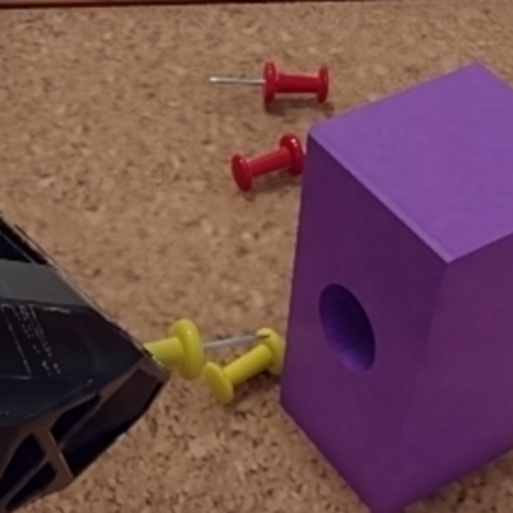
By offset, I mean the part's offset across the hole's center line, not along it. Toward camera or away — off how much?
3.6 mm away from the camera.
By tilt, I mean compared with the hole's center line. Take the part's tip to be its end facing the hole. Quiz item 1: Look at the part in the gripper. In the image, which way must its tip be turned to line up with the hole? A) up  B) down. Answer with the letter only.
A
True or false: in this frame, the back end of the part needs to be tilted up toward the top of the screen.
False
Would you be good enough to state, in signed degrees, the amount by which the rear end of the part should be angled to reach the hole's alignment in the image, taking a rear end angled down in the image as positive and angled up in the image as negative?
+13°
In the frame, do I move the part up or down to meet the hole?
down
